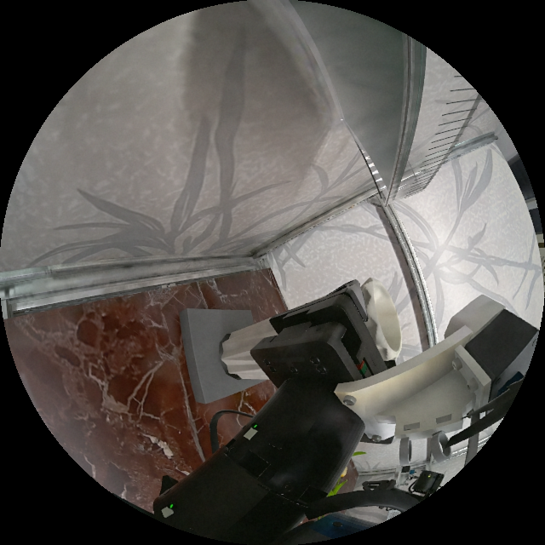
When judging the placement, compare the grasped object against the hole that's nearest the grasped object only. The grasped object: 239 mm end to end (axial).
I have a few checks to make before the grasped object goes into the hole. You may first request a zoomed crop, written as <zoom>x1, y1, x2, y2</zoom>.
<zoom>210, 230, 460, 480</zoom>
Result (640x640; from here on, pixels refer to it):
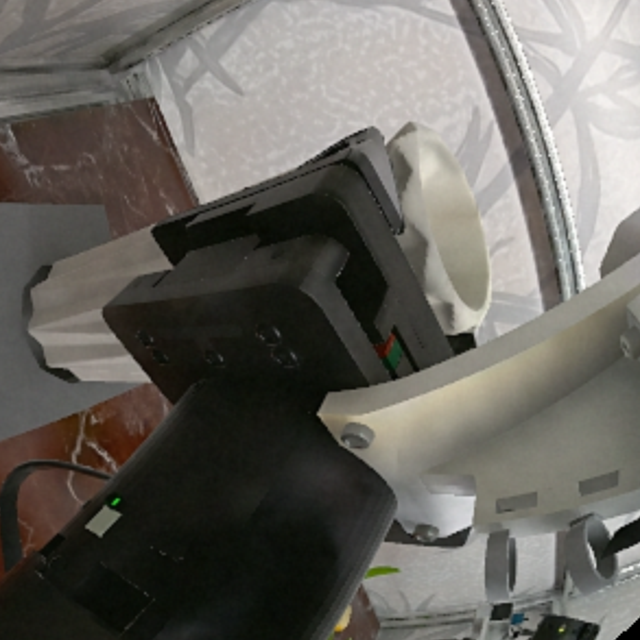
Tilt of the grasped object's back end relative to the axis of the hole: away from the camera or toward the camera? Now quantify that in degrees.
Toward, 15 degrees
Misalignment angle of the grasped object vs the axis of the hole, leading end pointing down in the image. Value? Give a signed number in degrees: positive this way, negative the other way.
0
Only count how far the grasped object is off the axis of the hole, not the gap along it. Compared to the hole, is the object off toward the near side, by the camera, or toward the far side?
Toward the near side, 4 mm.
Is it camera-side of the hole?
Yes.
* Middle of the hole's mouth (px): [72, 320]
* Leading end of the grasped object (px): [82, 318]
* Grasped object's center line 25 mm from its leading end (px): [102, 315]
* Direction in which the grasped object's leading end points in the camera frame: [-0.61, 0.42, 0.67]
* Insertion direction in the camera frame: [-0.79, 0.39, 0.48]
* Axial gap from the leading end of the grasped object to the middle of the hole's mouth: 14 mm
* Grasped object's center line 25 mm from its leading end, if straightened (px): [110, 313]
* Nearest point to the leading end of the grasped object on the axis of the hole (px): [86, 318]
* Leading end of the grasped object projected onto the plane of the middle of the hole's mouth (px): [68, 320]
